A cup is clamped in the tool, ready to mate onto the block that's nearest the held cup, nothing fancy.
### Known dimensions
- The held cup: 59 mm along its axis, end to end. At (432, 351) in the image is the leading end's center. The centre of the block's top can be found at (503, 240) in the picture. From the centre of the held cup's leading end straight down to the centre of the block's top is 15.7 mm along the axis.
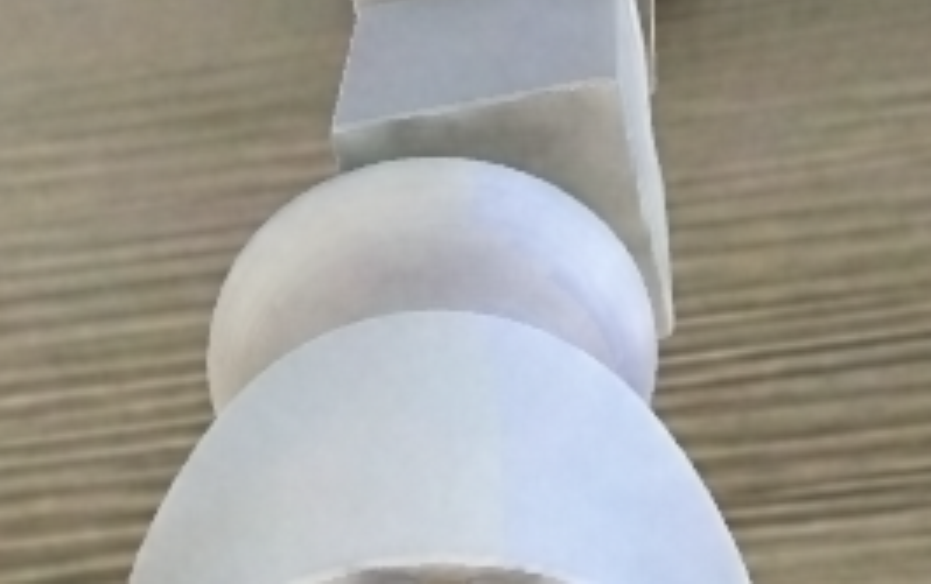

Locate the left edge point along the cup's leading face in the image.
(208, 342)

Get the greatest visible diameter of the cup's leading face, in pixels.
445

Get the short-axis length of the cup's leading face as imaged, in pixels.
380

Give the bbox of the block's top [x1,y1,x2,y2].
[322, 80, 679, 390]

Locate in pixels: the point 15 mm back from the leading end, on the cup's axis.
(434, 453)

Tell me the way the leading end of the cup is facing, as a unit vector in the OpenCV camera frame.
[0.00, -0.31, 0.95]

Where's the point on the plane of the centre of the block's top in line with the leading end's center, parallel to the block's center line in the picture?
(441, 258)

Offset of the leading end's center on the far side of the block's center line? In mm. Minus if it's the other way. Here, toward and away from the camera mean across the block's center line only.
+2.6

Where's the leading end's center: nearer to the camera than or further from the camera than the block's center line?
further

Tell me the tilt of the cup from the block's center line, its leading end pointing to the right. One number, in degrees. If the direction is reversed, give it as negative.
-4

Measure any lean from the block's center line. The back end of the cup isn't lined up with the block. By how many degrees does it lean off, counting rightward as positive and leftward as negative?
+4°
